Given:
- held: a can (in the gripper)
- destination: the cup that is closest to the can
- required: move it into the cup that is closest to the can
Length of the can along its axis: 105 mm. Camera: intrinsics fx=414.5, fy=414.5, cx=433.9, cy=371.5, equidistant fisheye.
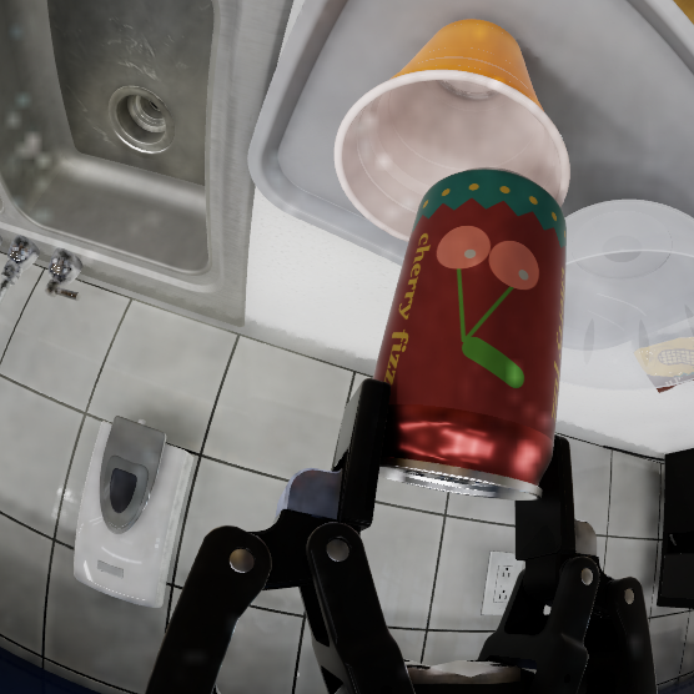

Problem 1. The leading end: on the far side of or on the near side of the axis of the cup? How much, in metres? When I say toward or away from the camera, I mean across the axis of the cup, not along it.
far side, 0.010 m
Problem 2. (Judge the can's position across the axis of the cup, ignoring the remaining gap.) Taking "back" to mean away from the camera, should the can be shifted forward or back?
forward
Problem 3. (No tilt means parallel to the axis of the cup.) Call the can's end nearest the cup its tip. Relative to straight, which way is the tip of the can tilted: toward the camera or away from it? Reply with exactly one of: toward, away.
toward
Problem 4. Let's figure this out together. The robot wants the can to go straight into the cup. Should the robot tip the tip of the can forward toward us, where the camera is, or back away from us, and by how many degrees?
Back away from us, 3 degrees.
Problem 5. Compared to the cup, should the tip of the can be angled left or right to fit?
Left.
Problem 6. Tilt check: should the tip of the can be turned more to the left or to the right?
left
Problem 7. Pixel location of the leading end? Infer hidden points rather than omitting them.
(493, 210)
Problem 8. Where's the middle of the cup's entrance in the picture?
(448, 177)
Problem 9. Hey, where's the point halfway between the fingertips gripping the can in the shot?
(464, 410)
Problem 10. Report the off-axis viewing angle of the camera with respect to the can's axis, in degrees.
47°
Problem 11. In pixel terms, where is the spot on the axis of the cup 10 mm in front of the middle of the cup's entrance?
(445, 194)
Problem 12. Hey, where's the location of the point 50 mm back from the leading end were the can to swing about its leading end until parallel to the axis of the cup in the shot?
(482, 316)
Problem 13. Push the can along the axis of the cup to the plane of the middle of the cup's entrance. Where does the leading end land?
(494, 202)
